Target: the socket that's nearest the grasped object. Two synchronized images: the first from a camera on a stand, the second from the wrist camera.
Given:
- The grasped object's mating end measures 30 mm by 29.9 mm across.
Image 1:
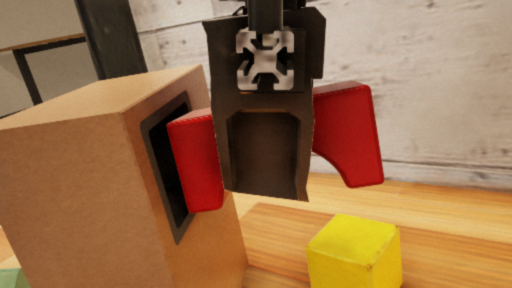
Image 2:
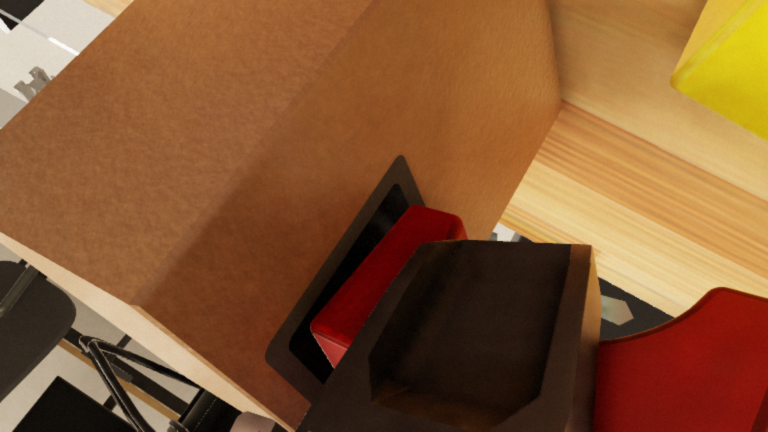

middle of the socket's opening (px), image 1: (182, 161)
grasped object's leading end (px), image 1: (189, 158)
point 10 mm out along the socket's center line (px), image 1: (209, 158)
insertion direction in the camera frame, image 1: [-0.97, 0.12, 0.21]
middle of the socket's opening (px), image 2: (377, 306)
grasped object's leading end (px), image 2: (387, 313)
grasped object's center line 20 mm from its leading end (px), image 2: (481, 353)
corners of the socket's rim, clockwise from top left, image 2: (396, 179), (442, 278), (359, 421), (285, 346)
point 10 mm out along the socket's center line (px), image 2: (422, 326)
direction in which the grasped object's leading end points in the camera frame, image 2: [-0.76, -0.23, 0.61]
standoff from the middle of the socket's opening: 0.0027 m
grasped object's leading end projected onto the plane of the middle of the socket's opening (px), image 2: (375, 308)
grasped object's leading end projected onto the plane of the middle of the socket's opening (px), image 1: (182, 159)
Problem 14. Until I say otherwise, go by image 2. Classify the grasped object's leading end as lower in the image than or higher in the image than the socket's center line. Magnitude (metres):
0.0004 m lower
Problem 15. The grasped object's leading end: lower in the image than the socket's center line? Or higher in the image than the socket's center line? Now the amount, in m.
0.0004 m lower
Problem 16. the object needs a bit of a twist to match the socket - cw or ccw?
ccw
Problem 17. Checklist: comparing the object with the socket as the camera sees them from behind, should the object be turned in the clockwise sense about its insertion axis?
No
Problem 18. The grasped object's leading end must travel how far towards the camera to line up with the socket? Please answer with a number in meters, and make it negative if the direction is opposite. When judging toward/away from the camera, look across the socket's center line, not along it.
-0.0004
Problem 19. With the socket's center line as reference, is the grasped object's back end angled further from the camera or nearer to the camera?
nearer
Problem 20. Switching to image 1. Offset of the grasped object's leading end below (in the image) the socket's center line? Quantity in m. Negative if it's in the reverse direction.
-0.0005
